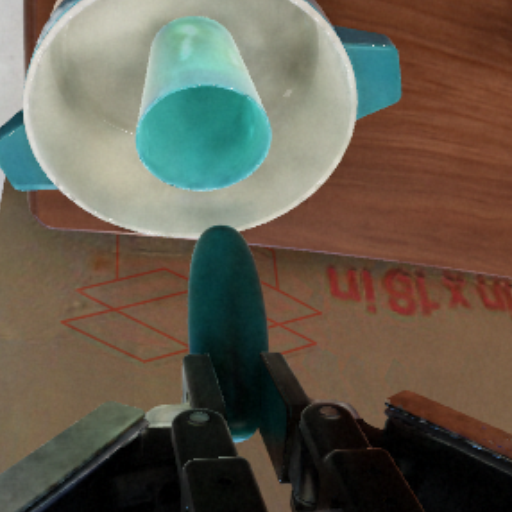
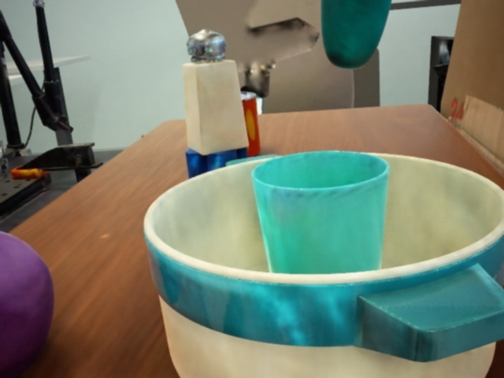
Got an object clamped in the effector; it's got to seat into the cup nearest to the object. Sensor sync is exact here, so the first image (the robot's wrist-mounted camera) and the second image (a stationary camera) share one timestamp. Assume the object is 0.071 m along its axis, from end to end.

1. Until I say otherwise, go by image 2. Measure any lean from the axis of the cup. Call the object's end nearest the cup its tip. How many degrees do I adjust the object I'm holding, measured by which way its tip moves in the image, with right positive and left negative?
9.7°
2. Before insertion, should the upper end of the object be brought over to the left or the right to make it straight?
left
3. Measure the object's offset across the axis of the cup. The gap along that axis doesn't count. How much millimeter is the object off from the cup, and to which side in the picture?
11 mm to the right
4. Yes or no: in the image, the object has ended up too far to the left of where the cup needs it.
No
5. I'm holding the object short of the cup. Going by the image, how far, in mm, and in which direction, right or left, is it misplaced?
11 mm, right
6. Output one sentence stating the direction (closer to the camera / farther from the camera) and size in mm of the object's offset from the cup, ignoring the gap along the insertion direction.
The object is 5 mm farther from the camera.
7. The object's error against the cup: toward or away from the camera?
Away
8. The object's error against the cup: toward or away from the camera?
Away
